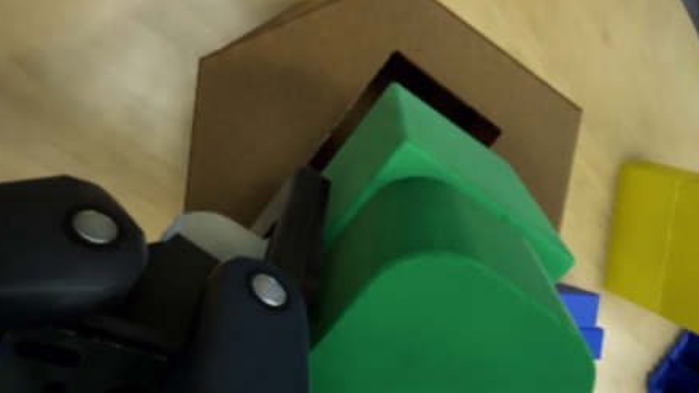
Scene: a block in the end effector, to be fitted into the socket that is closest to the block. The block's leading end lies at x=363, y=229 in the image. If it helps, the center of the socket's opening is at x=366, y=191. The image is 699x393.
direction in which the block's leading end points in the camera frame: [0.10, -0.26, 0.96]
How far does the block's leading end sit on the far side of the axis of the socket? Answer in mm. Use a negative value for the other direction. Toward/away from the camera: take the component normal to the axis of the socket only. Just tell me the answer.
5.6
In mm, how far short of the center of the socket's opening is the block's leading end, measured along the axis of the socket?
Unclear from nearly end-on: about 1 to 15 mm. A side view would settle it.
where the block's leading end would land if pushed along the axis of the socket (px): x=366, y=213
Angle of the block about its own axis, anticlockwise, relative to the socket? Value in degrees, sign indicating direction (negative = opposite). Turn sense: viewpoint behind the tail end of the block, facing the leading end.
1.1
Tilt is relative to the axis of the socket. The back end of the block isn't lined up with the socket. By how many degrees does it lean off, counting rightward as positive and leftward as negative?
+3.8°
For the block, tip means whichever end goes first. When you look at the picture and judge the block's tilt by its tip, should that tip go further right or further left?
The tip should go further right.
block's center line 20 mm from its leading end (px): x=362, y=281
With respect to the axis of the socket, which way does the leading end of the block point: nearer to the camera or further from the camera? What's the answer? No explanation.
nearer
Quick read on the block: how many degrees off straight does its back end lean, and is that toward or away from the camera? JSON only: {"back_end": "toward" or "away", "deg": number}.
{"back_end": "away", "deg": 9.4}
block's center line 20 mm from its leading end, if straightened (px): x=358, y=264
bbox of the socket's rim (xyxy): [242, 48, 503, 324]
